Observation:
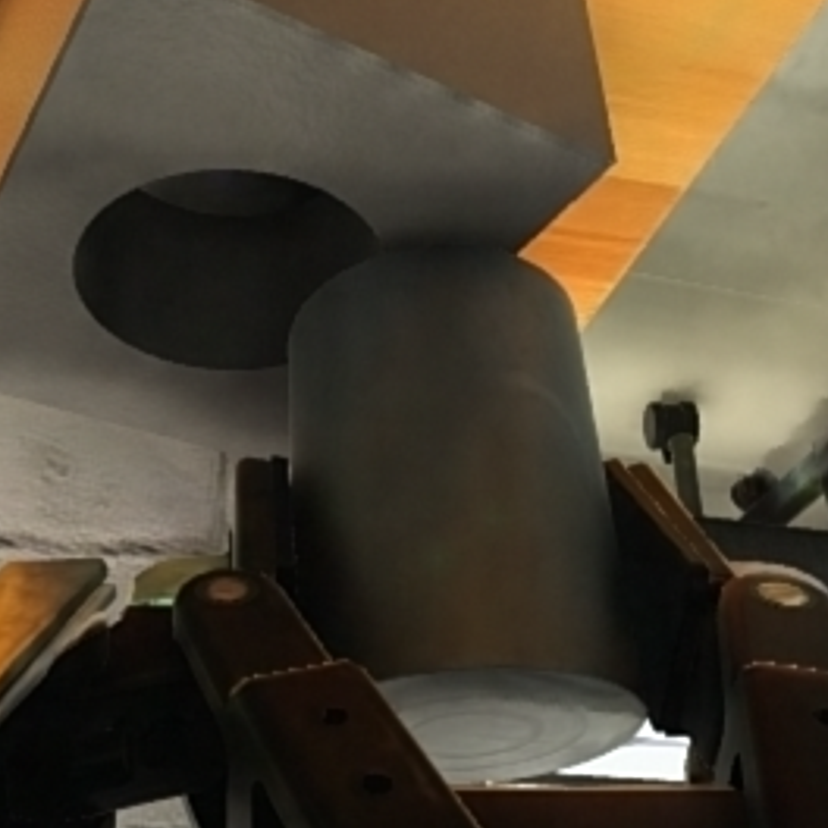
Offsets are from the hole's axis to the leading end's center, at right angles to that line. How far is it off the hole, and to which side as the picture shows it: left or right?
29.0 mm to the right
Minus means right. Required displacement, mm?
29.0 mm
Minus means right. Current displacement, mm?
-29.0 mm
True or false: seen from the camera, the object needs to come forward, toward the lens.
True
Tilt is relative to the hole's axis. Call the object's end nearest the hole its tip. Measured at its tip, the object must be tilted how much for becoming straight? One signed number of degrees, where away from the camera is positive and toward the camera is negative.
-2°
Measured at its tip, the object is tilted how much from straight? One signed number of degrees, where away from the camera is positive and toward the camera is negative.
+2°
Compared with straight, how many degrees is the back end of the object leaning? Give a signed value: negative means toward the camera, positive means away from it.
-2°
